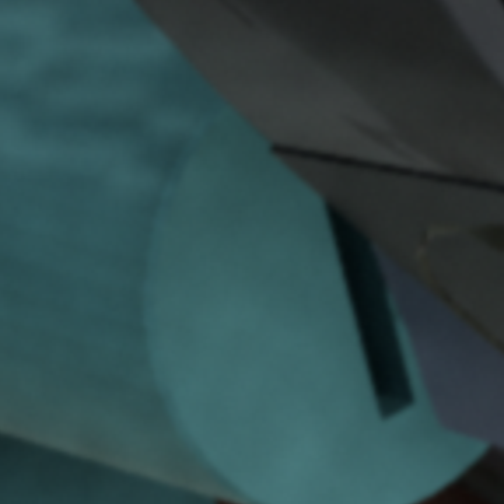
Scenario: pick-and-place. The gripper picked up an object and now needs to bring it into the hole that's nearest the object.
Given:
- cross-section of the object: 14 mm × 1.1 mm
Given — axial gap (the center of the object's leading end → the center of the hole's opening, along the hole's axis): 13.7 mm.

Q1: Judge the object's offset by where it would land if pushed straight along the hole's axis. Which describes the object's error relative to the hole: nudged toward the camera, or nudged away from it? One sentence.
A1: It's nudged toward the camera.

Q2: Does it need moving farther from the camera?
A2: Yes.

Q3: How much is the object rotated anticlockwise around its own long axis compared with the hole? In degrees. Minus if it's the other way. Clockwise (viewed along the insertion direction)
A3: 8

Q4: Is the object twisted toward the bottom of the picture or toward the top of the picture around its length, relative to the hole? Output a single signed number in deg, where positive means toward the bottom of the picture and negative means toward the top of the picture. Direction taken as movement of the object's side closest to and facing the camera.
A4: 8

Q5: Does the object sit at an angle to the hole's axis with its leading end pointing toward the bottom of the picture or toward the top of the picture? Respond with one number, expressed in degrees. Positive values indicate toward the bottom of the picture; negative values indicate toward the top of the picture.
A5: -2

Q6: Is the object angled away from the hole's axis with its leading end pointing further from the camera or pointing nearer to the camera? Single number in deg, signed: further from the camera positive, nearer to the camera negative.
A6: -1

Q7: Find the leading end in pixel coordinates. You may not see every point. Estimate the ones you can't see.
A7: (402, 299)

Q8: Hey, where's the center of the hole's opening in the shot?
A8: (362, 276)

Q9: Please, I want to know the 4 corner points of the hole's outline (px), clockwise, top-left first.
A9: (309, 146), (343, 129), (415, 403), (381, 420)

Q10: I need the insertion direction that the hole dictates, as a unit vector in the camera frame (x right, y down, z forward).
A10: [-0.61, -0.19, 0.77]

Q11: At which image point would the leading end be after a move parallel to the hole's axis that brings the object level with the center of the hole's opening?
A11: (239, 256)
